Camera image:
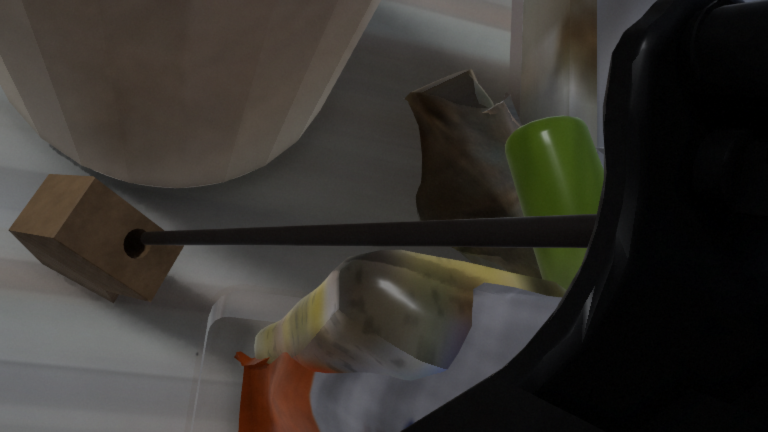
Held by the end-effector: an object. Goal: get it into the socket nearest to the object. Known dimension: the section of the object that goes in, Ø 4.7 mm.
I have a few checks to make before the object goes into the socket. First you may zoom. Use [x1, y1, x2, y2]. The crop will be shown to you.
[70, 170, 190, 290]
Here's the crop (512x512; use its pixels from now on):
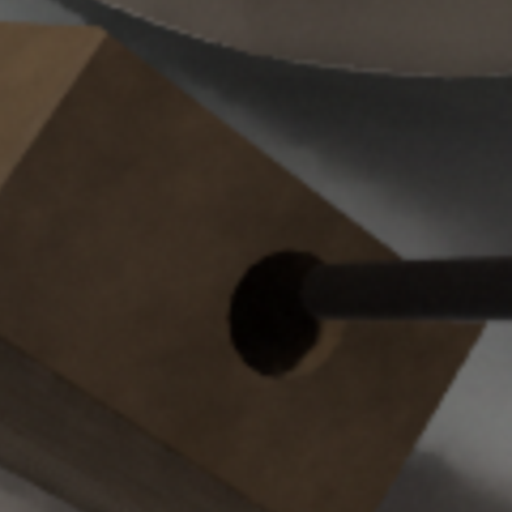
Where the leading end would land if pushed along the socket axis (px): [263, 283]
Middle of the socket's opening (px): [288, 314]
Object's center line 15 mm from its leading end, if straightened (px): [439, 309]
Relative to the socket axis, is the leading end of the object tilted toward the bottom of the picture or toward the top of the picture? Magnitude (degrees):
Down, 5 degrees
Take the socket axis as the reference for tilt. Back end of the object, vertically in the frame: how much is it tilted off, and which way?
5°, up
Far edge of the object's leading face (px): [348, 295]
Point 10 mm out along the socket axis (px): [361, 326]
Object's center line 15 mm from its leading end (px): [442, 289]
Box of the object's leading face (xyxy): [297, 263, 348, 320]
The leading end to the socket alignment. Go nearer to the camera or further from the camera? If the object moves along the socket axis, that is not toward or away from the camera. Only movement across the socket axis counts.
Further
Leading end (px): [323, 291]
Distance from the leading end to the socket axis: 3.4 mm
